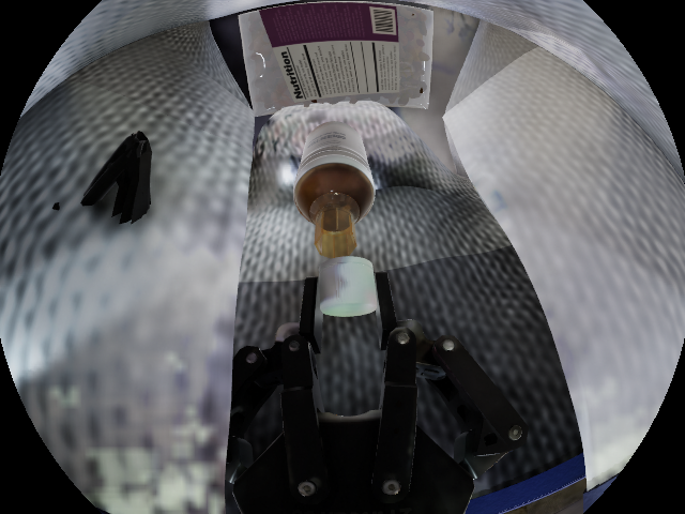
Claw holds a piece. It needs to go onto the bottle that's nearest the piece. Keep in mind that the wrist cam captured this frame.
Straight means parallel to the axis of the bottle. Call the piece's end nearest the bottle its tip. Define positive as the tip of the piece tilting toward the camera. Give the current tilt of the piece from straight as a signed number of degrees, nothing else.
17.6
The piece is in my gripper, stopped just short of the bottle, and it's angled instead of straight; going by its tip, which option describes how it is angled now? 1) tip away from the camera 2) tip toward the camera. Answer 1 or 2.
2
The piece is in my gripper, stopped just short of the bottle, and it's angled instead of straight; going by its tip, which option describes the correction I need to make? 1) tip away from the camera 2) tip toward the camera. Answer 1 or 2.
1
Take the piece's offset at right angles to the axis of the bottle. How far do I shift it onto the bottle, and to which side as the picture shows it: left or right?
5.4 mm to the left
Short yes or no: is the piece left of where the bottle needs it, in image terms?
No
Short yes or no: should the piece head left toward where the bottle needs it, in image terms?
Yes
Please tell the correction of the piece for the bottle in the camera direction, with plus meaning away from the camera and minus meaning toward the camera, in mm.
-1.6 mm
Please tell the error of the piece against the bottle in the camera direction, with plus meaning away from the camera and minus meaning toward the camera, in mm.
+1.6 mm
